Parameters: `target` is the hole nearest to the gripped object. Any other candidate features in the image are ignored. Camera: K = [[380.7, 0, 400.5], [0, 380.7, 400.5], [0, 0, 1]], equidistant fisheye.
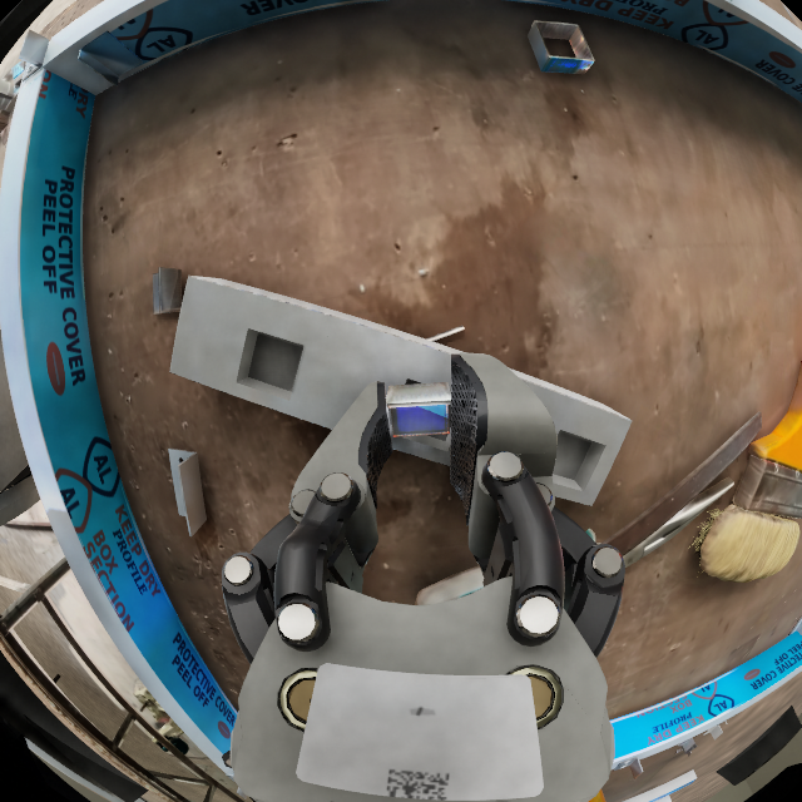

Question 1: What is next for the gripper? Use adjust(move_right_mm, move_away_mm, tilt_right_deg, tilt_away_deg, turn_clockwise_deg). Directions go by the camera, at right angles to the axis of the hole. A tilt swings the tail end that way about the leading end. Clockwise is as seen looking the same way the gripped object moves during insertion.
adjust(2.8, 3.4, 1, -3, 22)

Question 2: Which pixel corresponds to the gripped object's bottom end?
(420, 409)

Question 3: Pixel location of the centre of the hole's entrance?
(428, 416)

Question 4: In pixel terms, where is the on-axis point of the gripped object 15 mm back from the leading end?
(420, 424)

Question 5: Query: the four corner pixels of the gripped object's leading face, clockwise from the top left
(389, 385), (447, 382), (449, 432), (393, 435)

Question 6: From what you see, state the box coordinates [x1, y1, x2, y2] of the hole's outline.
[388, 378, 468, 451]

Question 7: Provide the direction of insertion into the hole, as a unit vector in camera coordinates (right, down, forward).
[0.03, -0.24, 0.97]

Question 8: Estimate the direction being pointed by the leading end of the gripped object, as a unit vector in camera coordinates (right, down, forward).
[0.04, -0.30, 0.95]

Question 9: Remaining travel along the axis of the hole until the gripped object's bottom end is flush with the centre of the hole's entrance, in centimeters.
0.2 cm

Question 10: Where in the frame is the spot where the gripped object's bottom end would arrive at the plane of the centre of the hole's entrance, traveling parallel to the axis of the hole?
(419, 408)

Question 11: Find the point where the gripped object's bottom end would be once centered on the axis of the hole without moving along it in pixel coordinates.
(428, 417)
